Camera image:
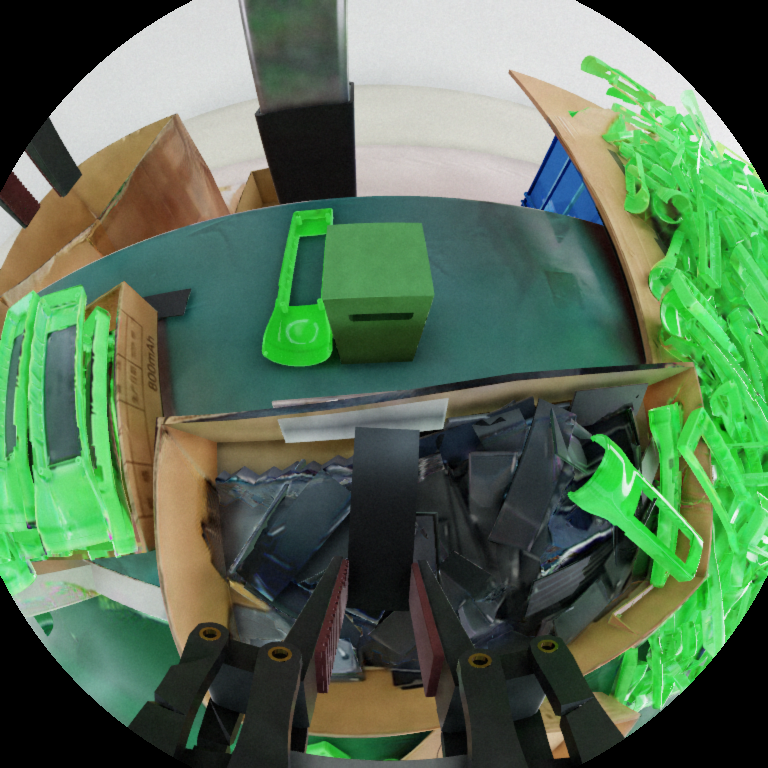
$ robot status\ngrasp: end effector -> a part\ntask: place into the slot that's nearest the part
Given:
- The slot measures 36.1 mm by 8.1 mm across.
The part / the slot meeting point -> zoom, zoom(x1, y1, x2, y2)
zoom(100, 280, 490, 670)
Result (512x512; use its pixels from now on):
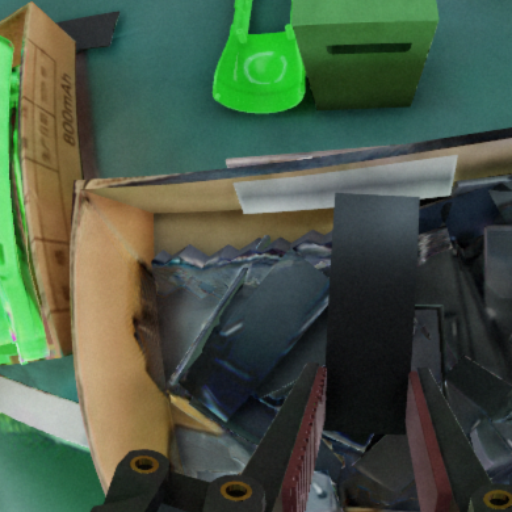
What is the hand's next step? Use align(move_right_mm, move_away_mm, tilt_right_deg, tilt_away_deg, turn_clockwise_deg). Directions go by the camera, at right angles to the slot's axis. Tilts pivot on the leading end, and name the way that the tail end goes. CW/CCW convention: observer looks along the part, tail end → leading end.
align(0.0, 2.8, 6, -1, 2)
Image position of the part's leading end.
x=377, y=195
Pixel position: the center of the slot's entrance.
x=368, y=48
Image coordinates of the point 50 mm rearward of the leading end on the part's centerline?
x=370, y=329
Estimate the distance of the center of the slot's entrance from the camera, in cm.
16.7 cm
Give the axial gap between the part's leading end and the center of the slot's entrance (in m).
0.0627 m
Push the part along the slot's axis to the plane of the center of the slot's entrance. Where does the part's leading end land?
x=368, y=45
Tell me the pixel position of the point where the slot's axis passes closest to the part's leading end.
x=377, y=196
